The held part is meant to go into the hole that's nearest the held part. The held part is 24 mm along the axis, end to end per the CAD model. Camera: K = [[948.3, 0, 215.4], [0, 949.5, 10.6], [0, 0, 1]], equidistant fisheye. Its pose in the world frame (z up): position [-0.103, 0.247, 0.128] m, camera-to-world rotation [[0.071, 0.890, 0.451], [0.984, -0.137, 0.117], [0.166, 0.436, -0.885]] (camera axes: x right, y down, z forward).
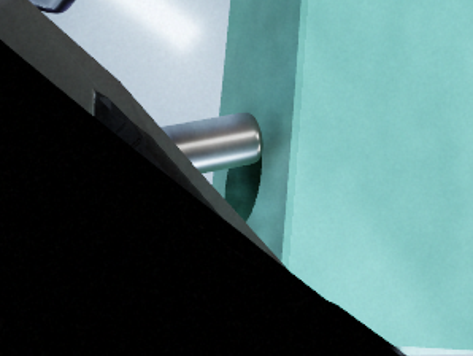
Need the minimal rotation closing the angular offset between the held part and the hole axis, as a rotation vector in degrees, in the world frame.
[11, -4, -16]
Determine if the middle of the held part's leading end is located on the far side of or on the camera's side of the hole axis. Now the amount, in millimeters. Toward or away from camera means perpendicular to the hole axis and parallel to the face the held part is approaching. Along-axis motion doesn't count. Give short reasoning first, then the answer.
Leading end at (255, 136), hole at (242, 180)
Gap along the axis ≈ 1.2 mm
Pushed straight in, it lands at (267, 138)
Its miss has a component of 17.6 px towards the camera
Scale that way ≈ 3.6 px/mm
Offset = 17.6 / 3.6 = 4.9 mm
Answer: camera's side, 4.9 mm
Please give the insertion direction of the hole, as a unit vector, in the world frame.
[0.38, 0.93, 0.00]
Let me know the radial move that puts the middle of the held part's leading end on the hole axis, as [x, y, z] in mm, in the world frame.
[5.8, -2.4, -1.9]
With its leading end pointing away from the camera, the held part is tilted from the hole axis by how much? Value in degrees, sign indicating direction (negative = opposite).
2
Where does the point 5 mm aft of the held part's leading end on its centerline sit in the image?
(205, 146)
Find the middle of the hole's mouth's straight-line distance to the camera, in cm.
9.4 cm
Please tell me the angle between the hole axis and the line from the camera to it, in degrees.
70 degrees
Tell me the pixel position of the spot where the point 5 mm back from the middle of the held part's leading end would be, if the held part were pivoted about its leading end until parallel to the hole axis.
(204, 127)
